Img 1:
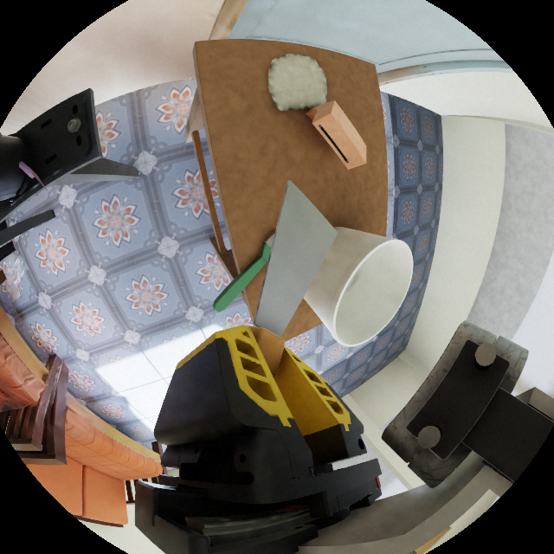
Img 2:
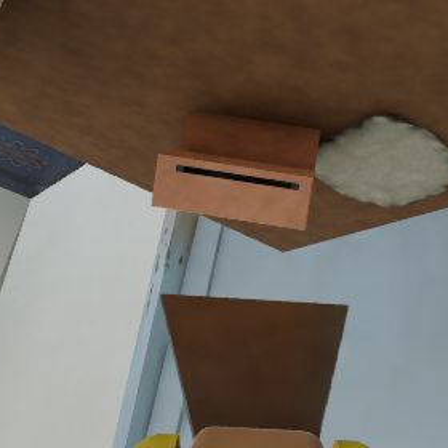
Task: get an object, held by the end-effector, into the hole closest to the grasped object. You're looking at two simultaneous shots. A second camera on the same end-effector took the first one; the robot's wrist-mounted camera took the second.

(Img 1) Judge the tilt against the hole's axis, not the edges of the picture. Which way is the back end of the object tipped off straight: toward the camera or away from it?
The back end is tipped toward the camera.
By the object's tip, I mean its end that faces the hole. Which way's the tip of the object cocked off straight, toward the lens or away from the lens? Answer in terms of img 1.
Away
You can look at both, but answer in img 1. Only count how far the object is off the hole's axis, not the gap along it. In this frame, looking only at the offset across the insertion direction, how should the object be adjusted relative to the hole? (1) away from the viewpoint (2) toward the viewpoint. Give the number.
1
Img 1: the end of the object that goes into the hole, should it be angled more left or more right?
left
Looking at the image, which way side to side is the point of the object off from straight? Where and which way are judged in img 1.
Right
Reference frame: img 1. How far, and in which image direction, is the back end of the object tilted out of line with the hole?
4° to the left
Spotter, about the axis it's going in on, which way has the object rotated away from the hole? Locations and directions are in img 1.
Counterclockwise
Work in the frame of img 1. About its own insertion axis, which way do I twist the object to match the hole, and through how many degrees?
Clockwise, through 4 degrees.
